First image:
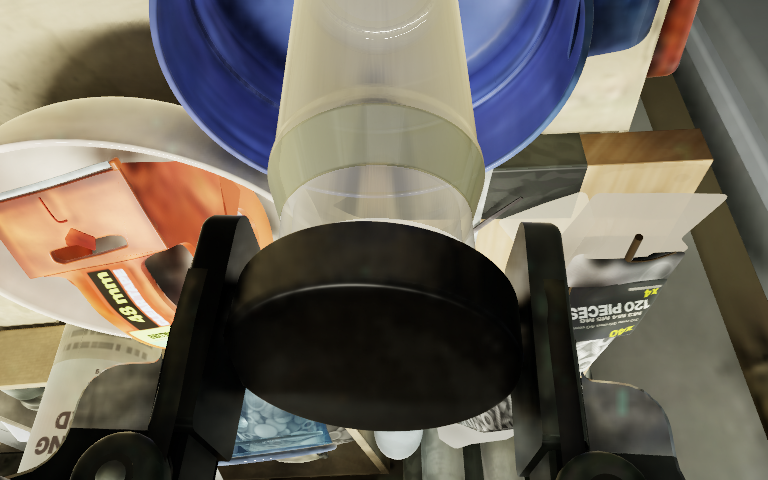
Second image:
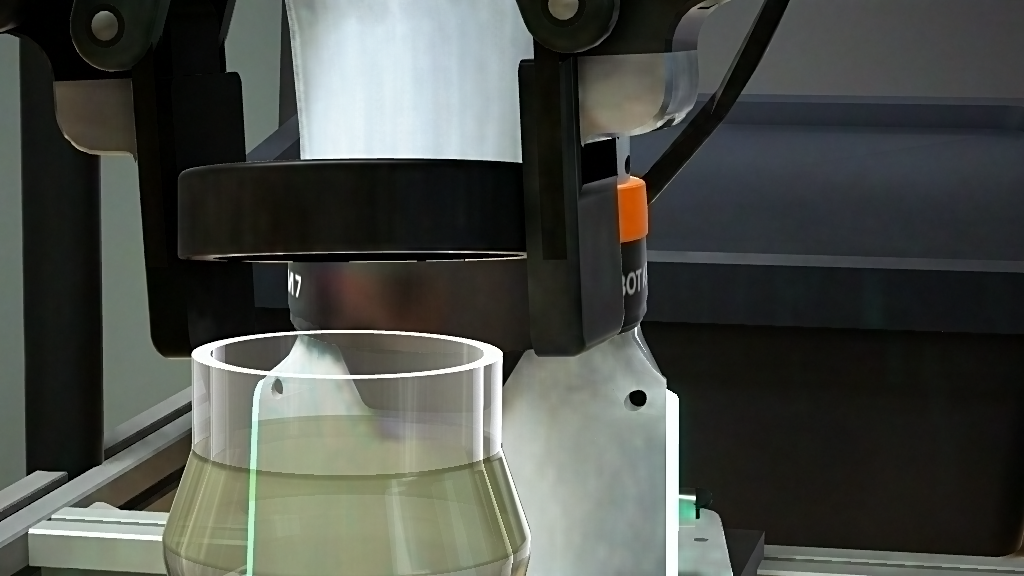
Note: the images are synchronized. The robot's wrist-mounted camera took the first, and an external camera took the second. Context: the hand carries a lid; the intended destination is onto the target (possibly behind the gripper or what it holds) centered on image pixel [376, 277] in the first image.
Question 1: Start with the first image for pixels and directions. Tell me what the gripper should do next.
Swing the lid's rear end 4.0 deg right and 7.2 deg away from the camera, pivoting on its leading end. Shift the lid 6.8 mm away from the camera. Then guide it straight on.
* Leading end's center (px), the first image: (376, 314)
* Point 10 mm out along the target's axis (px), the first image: (376, 322)
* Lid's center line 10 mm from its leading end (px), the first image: (372, 364)
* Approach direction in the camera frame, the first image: [-0.01, -0.83, 0.56]
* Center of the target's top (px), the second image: (347, 352)
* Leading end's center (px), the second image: (369, 257)
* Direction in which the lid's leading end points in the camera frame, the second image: [0.01, 1.00, -0.01]
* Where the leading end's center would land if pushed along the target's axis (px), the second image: (368, 345)
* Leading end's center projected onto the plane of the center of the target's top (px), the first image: (376, 259)
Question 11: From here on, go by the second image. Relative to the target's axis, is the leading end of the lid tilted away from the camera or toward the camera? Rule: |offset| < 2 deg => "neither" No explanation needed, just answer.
Toward
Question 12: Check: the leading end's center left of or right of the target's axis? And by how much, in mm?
2.7 mm right
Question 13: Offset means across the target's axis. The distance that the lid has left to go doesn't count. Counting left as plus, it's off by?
-2.7 mm
